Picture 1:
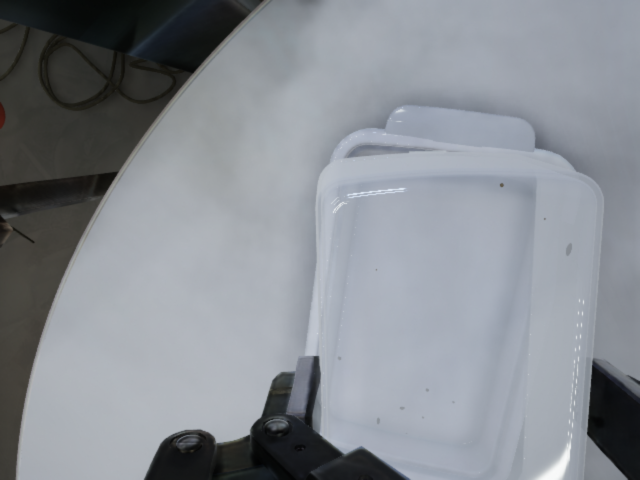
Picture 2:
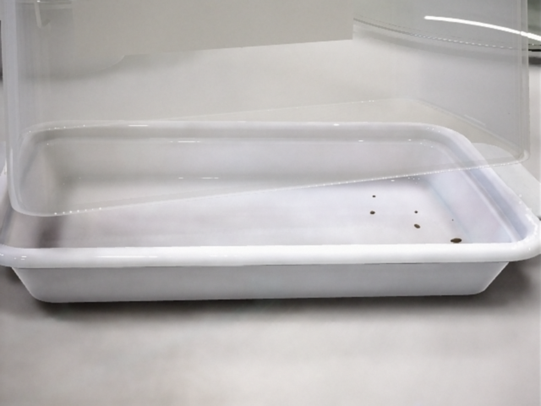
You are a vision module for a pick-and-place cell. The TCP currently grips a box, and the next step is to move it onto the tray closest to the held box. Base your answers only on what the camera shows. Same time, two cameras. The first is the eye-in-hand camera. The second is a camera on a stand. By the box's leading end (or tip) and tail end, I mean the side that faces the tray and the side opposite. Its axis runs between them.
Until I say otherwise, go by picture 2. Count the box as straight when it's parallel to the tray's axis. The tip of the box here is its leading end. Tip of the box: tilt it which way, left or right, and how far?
4° to the left
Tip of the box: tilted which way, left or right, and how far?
4° to the right
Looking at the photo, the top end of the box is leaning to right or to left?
left
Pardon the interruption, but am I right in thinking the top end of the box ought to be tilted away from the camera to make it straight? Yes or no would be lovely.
No
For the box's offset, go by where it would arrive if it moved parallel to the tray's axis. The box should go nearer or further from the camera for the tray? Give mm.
Nearer, 0.7 mm.
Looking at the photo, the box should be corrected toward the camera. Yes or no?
Yes
